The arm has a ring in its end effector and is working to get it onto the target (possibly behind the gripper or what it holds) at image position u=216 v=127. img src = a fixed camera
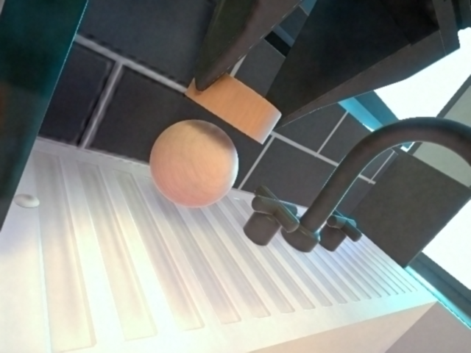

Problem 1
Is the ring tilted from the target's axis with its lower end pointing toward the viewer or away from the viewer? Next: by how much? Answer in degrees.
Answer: 8 deg toward
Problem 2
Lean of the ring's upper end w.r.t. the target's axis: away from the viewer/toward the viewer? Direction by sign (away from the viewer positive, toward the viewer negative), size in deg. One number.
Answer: +8
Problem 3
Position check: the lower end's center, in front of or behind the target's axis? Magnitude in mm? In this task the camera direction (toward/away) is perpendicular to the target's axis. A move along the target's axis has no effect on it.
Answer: Hard to tell from this view: probably between 5 mm in front and 6 mm behind. A closer look or another angle would help.
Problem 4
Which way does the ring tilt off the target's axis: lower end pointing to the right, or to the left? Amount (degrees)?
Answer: 1 deg left
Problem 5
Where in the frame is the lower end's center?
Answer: (224,119)
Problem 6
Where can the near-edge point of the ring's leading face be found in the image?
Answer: (224,120)
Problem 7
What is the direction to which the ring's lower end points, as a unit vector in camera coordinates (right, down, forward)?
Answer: [-0.54, 0.83, 0.15]
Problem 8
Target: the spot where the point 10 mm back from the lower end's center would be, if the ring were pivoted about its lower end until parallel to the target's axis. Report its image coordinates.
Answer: (235,100)
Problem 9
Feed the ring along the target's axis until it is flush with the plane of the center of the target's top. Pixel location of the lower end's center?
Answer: (219,128)
